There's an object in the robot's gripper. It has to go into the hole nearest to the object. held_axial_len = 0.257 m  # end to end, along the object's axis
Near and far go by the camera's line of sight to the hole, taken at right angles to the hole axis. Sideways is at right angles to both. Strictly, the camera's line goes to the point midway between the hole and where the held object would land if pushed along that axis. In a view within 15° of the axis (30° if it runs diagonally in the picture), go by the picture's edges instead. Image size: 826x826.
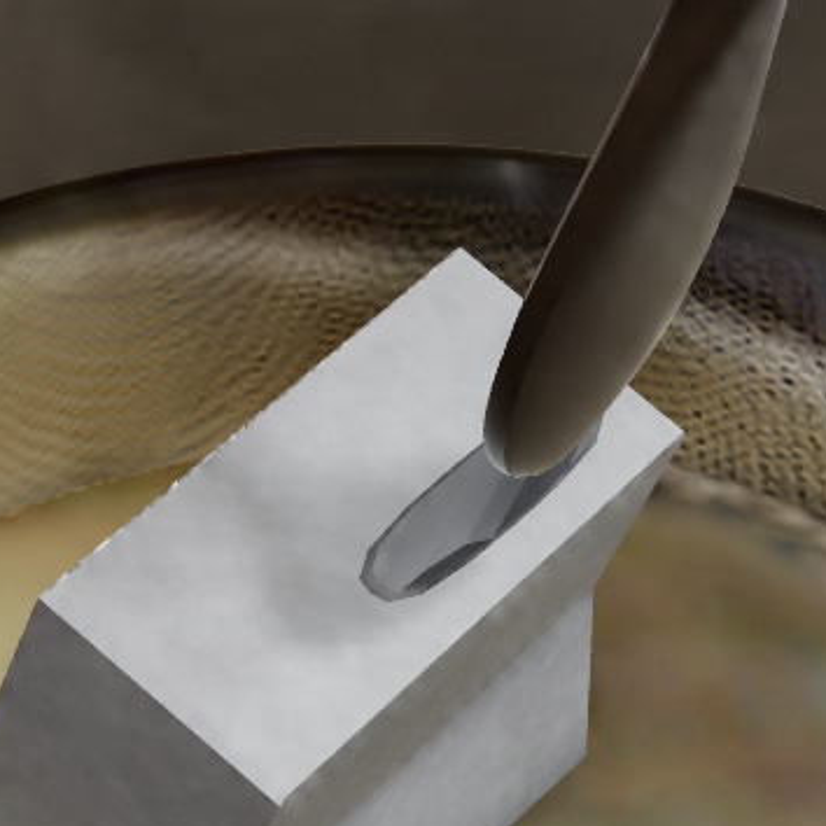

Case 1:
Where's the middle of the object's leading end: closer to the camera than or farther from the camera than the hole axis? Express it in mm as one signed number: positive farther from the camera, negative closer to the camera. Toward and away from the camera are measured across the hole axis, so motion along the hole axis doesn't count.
-13
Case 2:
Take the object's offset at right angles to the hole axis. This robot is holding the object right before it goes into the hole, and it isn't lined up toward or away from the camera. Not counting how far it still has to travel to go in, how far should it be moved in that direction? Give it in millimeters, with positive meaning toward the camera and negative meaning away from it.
-13 mm
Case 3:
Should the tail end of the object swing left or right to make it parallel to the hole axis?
Right
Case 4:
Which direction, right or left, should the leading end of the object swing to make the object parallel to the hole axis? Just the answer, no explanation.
Left
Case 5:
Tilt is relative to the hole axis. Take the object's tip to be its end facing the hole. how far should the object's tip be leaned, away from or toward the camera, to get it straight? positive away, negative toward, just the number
+2°
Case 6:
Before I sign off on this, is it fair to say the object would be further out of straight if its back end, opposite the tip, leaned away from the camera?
Yes
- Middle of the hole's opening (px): [484, 495]
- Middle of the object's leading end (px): [546, 450]
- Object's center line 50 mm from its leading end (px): [679, 131]
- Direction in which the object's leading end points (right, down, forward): [-0.22, 0.60, 0.77]
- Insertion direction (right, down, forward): [-0.27, 0.53, 0.80]
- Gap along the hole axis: 26 mm
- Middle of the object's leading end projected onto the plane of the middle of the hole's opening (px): [472, 583]
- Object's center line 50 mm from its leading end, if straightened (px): [707, 160]
